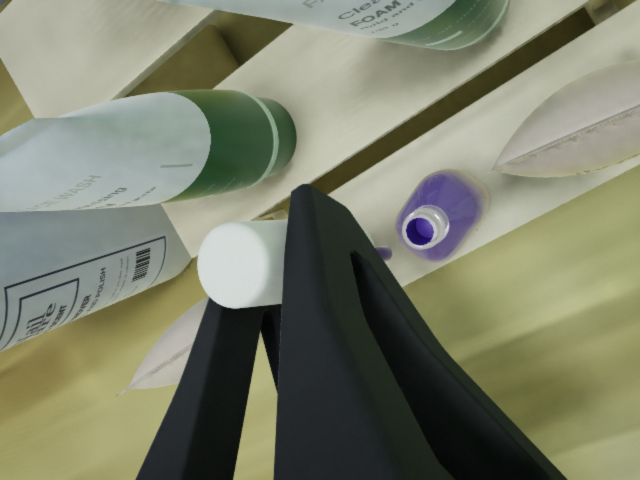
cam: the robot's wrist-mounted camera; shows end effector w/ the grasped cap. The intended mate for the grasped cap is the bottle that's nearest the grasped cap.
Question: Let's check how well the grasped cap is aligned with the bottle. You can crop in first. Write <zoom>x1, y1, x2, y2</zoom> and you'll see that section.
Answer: <zoom>350, 180, 460, 290</zoom>
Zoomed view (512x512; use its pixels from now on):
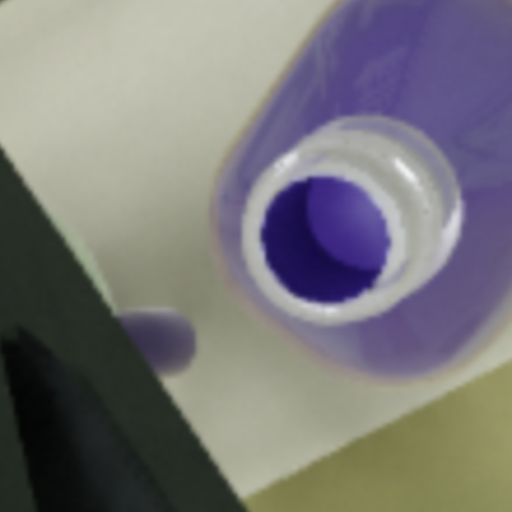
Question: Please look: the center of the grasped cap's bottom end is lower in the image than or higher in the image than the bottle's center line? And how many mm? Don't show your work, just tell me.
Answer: Higher, 3 mm
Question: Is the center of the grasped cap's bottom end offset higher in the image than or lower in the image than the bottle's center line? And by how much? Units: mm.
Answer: Higher, 3 mm
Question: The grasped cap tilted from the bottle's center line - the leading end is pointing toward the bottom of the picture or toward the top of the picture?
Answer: Down
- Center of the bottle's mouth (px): (324, 240)
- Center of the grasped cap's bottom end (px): (172, 342)
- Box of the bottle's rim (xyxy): [261, 176, 389, 304]
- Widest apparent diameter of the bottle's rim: 131 px
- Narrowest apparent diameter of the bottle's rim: 124 px
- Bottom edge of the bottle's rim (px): (322, 304)
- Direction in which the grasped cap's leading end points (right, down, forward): [0.46, -0.01, 0.89]
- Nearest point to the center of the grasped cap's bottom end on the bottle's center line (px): (112, 397)
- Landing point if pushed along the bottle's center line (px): (374, 195)
